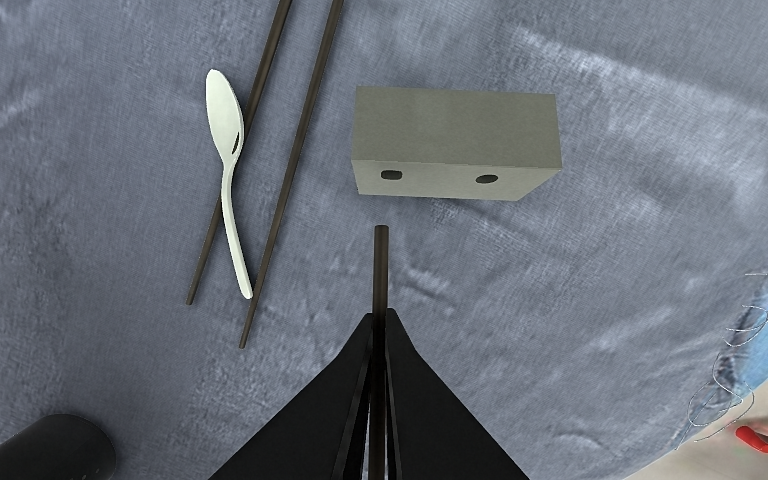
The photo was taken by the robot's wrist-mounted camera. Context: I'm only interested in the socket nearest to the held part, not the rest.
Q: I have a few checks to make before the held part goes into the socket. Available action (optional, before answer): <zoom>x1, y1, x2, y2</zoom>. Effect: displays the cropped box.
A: <zoom>310, 150, 470, 310</zoom>
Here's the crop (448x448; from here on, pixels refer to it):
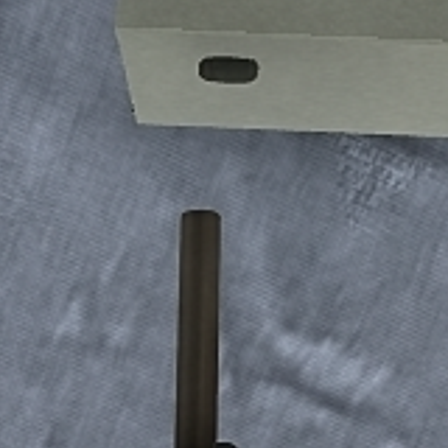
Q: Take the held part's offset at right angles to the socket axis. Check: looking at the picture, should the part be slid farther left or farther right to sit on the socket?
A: Farther right
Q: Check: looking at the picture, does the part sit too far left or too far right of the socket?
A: Too far left
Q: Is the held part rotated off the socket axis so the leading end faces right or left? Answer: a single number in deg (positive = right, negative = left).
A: -1
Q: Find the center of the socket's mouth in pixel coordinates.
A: (228, 70)
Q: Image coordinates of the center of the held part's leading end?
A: (200, 213)
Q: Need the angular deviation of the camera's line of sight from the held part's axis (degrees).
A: 75 degrees
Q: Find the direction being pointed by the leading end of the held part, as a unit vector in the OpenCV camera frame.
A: [0.02, -0.98, 0.22]
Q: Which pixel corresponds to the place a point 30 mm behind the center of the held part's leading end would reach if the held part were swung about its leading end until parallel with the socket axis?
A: (191, 411)
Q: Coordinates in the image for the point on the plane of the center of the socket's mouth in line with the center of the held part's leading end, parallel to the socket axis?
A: (207, 61)
